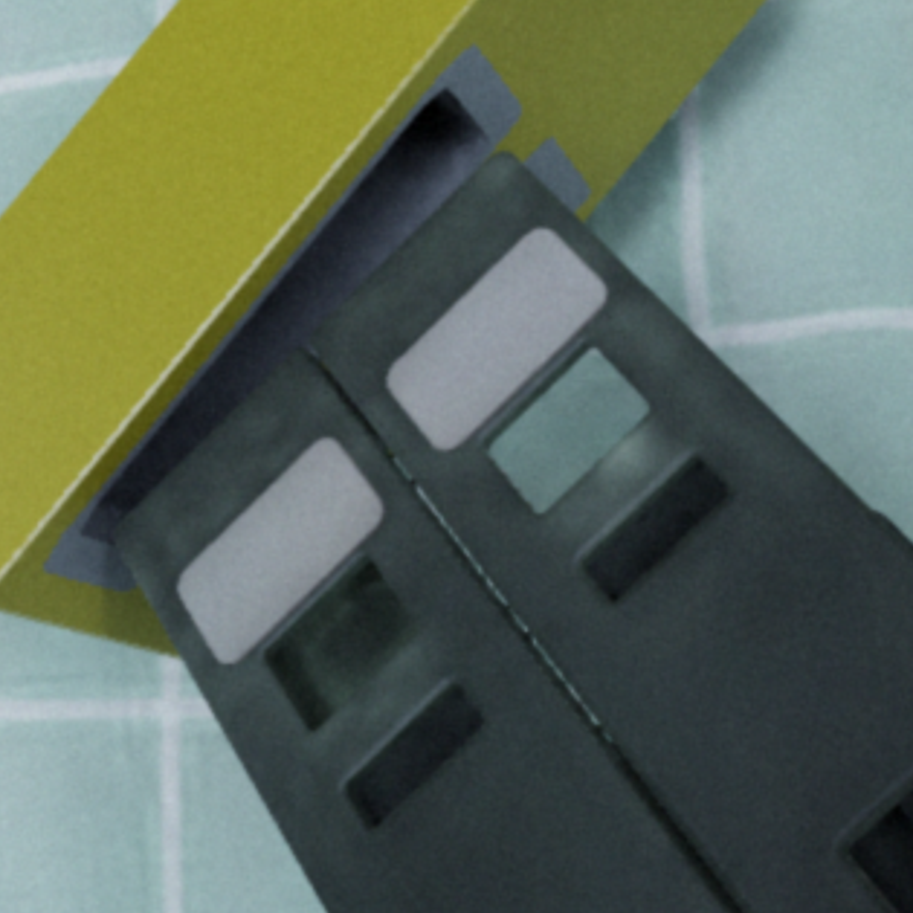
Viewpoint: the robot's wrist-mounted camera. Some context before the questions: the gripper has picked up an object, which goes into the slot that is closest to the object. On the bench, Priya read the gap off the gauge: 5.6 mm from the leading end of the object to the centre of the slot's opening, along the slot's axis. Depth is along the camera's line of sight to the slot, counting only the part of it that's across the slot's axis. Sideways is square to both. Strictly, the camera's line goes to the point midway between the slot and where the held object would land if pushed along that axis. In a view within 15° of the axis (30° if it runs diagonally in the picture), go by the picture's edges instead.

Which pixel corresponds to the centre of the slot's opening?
[291, 328]
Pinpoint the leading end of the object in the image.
[324, 354]
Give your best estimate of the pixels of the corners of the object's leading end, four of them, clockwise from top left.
[108, 530], [500, 143], [537, 182], [161, 550]
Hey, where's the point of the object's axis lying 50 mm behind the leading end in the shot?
[601, 716]
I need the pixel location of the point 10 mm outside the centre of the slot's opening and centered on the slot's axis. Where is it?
[346, 379]
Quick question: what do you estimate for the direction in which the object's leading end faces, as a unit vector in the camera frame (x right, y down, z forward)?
[-0.53, -0.61, 0.60]
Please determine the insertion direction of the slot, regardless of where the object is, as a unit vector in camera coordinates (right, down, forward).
[-0.63, -0.52, 0.58]
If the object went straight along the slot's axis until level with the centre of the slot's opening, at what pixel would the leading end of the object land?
[294, 327]
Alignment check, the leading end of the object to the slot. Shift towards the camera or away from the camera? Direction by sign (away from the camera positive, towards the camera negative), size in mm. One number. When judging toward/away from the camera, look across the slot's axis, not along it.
-0.2
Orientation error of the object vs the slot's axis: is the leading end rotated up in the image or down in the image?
Up
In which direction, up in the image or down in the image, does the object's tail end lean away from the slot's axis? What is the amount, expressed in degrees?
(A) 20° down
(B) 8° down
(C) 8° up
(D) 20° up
B
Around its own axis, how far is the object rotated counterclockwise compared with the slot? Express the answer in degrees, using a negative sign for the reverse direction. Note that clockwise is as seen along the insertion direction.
1
